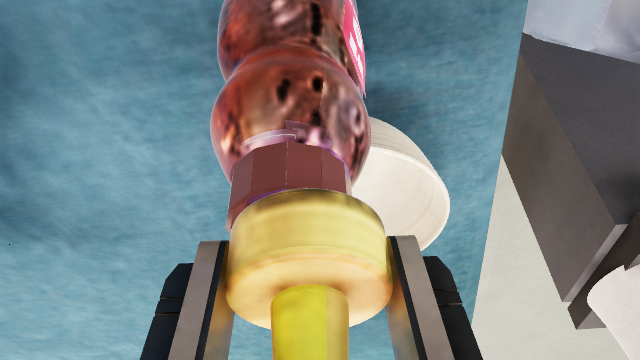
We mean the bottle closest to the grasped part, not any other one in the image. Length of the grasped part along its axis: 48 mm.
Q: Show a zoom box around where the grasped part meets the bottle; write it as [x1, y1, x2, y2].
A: [150, 50, 460, 360]
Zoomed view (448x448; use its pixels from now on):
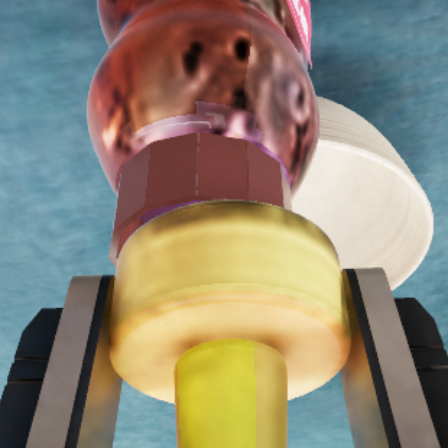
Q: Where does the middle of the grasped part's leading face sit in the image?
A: (228, 266)
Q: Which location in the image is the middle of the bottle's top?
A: (202, 255)
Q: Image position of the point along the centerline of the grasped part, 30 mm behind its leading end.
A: (231, 425)
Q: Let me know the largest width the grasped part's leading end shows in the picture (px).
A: 220 px
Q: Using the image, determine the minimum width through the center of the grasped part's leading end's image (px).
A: 127 px
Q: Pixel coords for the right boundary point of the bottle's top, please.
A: (294, 255)
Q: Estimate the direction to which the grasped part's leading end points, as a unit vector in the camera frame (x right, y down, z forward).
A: [-0.04, -0.74, 0.67]
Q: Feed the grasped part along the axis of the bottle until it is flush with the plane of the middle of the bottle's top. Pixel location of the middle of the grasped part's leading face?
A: (228, 255)
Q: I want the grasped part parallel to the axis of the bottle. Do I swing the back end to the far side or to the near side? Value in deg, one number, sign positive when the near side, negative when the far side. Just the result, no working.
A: -1
